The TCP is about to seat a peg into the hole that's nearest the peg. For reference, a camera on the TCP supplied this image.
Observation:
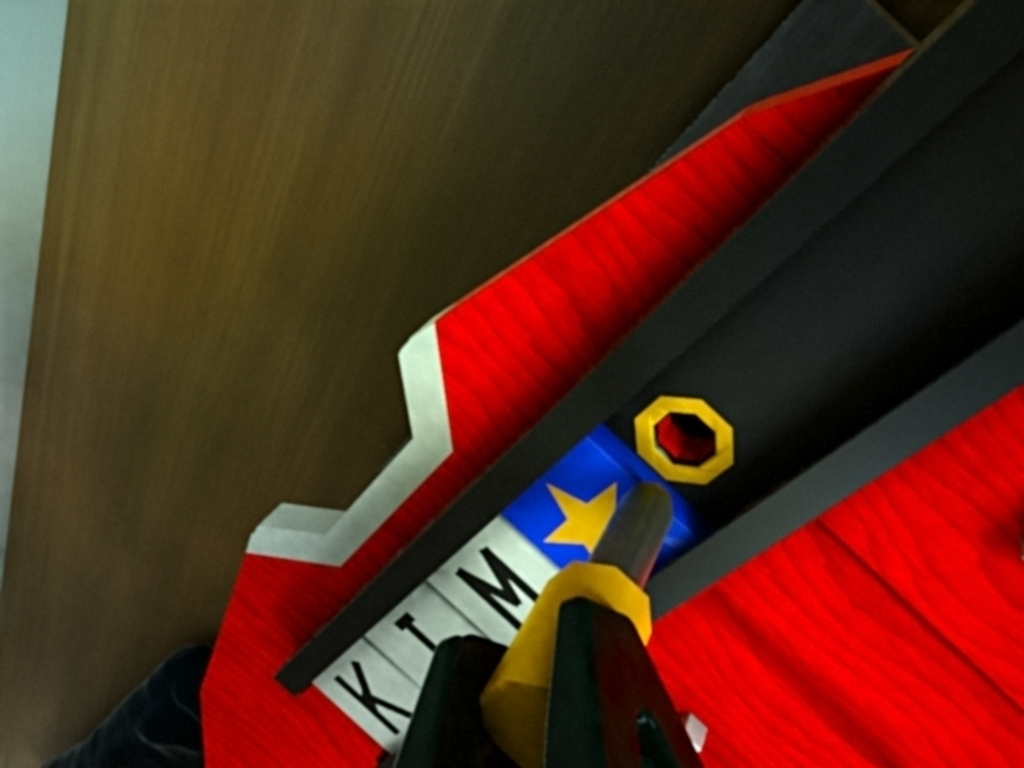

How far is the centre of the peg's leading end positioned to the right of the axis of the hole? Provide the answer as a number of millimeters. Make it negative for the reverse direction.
-0.4
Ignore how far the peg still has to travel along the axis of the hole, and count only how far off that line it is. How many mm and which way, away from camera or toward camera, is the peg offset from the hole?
6.5 mm away from the camera.
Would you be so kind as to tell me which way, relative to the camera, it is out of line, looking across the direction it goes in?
Away from the camera
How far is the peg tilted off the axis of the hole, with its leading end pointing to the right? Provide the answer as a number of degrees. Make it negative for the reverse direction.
0
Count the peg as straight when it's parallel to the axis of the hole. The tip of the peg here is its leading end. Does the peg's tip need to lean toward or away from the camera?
It needs to lean toward the camera.
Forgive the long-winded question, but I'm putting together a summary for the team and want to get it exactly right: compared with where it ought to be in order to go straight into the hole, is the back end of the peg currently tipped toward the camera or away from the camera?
Toward
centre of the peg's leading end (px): [652, 498]
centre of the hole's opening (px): [683, 441]
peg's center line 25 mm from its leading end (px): [609, 584]
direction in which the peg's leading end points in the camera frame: [0.39, -0.44, 0.81]
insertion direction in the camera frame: [0.40, -0.46, 0.79]
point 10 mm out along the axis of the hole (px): [668, 470]
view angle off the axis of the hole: 35°
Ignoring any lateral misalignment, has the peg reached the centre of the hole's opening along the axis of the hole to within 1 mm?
no
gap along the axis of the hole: 11.0 mm
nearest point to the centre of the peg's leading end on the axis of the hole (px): [667, 473]
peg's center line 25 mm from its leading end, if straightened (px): [607, 587]
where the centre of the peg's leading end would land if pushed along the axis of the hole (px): [668, 465]
